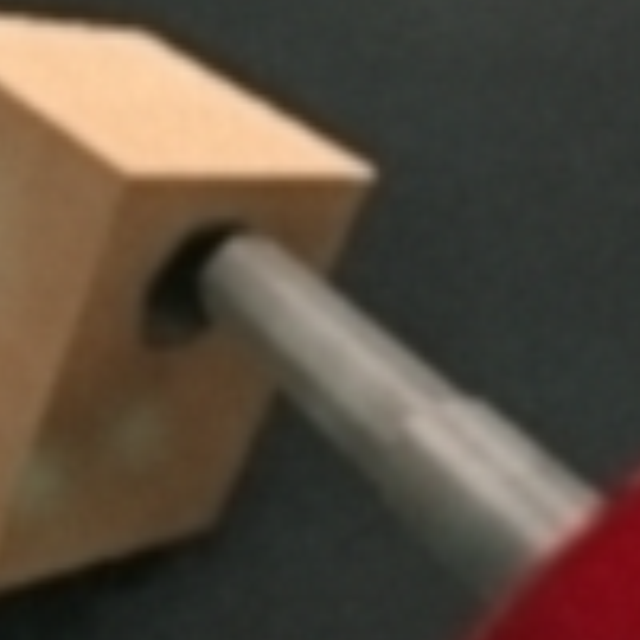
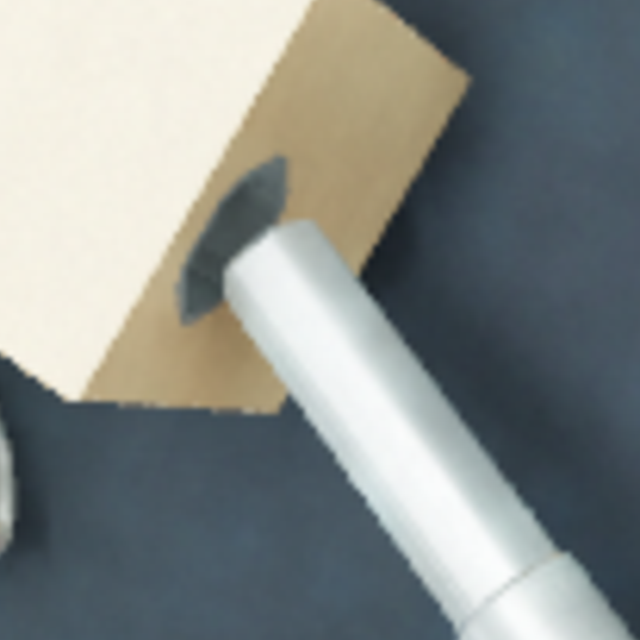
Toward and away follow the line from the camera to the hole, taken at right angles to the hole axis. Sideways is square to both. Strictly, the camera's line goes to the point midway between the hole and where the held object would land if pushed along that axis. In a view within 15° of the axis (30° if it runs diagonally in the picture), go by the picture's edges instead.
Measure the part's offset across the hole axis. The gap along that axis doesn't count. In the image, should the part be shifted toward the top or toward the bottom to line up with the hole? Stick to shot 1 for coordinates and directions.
Toward the bottom

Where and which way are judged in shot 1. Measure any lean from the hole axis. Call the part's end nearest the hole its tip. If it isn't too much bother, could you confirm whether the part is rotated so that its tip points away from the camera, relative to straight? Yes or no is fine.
Yes

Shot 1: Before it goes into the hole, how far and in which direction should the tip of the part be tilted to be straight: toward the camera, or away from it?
20.1° toward the camera
